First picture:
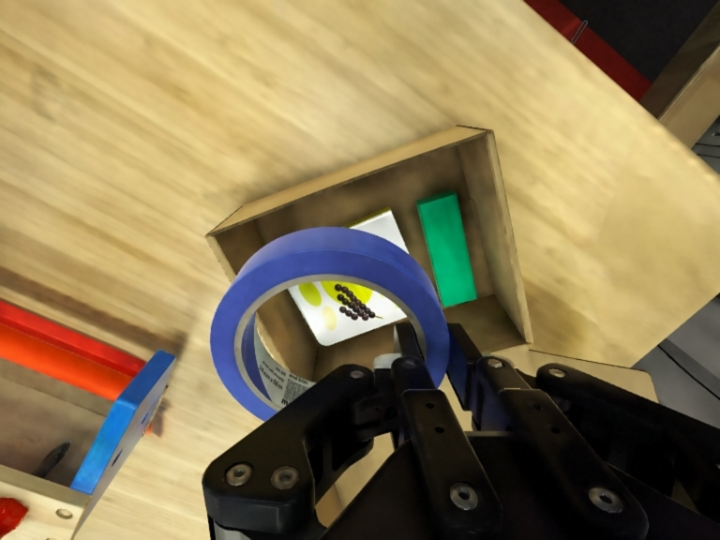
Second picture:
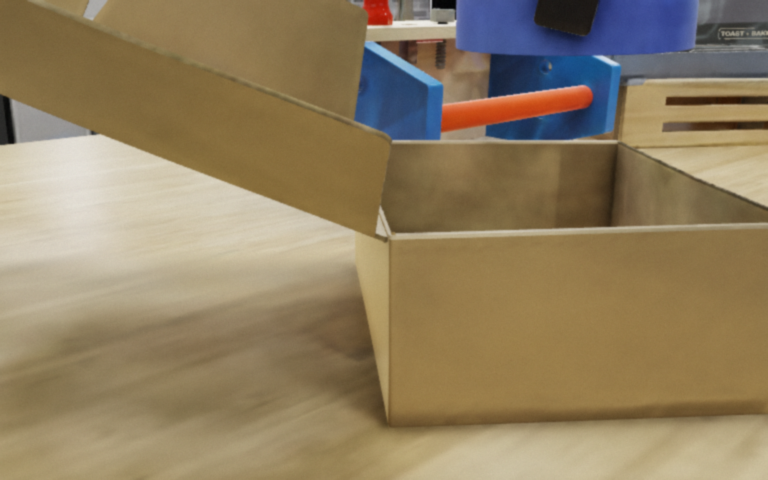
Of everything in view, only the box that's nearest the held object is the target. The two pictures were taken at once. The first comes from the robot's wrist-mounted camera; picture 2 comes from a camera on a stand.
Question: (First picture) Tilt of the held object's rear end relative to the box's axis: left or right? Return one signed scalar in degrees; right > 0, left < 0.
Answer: 0.2

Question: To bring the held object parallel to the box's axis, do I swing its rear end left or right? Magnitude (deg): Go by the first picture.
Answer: left, 0.2 degrees

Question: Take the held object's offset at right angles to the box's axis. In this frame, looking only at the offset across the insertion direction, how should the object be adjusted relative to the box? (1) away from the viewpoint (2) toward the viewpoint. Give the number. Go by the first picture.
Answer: 1

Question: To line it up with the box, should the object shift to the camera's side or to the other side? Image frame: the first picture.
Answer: the other side

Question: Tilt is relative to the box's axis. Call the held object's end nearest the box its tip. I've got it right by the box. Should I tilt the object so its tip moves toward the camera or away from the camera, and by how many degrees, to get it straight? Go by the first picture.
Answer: Tip away from the camera, 2.4°

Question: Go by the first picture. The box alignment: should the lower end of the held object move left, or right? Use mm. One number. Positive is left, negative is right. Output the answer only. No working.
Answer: -27

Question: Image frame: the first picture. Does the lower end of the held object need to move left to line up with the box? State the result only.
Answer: no
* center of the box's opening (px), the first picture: [382, 296]
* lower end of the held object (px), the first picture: [334, 325]
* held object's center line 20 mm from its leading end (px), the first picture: [331, 352]
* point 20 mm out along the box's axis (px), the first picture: [383, 312]
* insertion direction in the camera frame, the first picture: [0.00, -0.41, 0.91]
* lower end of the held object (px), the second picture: [571, 46]
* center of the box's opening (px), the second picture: [527, 177]
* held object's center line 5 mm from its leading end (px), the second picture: [572, 34]
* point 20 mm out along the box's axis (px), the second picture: [530, 132]
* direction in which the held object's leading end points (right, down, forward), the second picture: [0.02, 0.95, 0.30]
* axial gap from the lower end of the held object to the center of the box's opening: 55 mm
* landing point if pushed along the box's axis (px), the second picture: [560, 167]
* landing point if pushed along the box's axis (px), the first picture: [340, 277]
